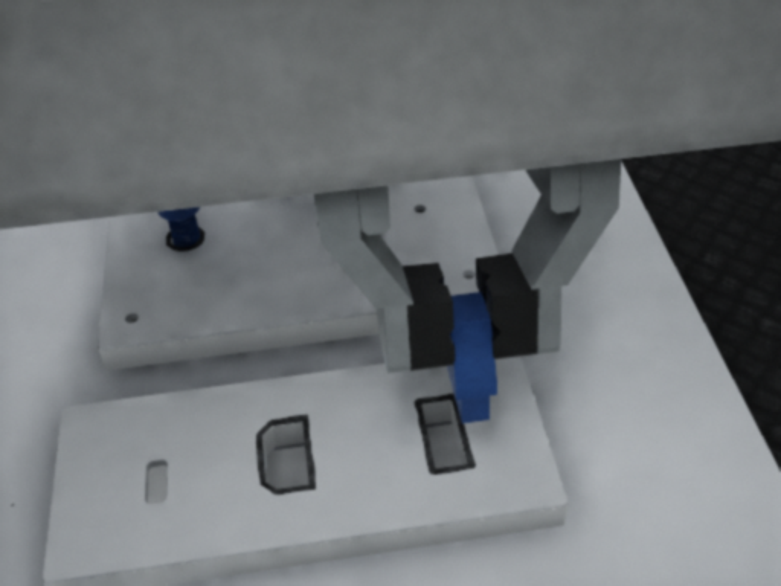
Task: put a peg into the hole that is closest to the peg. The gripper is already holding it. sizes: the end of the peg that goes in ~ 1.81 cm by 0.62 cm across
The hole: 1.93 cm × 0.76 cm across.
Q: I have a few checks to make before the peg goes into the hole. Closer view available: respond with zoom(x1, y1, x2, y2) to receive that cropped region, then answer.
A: zoom(370, 270, 620, 520)
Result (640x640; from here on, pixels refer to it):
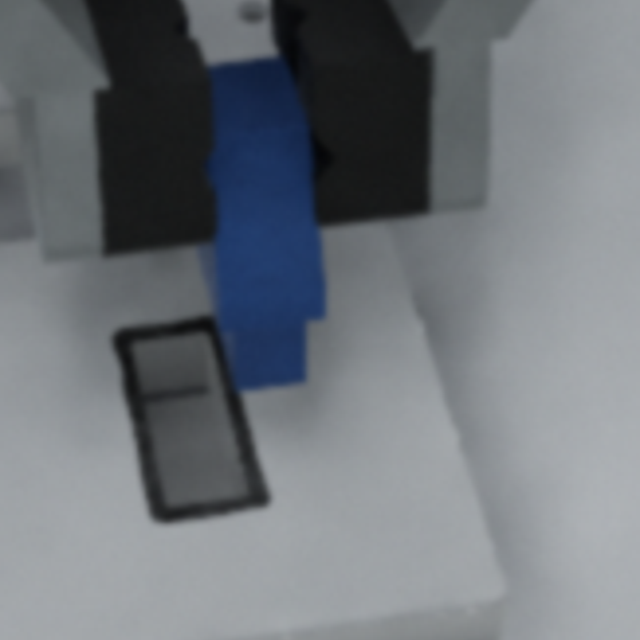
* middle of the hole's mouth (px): (187, 415)
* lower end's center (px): (250, 317)
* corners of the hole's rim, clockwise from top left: (129, 339), (209, 328), (249, 496), (164, 508)
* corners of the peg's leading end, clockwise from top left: (197, 254), (264, 245), (306, 383), (235, 393)
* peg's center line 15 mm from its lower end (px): (247, 190)
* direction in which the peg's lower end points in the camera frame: [0.06, 0.79, 0.61]

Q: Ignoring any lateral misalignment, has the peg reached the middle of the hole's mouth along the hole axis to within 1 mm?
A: no
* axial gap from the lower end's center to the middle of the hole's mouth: 9 mm
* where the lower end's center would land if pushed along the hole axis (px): (248, 379)

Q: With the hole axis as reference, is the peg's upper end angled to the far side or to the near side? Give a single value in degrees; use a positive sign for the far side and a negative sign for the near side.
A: 7

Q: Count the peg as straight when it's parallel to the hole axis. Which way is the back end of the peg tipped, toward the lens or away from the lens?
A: Away from the lens

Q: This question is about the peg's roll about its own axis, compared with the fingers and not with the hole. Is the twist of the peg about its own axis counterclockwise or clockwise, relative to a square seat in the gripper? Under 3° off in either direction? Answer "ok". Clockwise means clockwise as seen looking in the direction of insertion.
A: ok

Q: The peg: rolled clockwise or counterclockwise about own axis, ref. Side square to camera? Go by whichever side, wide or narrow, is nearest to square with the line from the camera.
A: counterclockwise

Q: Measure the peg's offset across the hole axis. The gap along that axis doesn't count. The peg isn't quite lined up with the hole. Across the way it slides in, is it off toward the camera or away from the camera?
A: away

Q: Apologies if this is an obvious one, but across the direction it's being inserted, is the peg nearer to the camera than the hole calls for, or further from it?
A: further
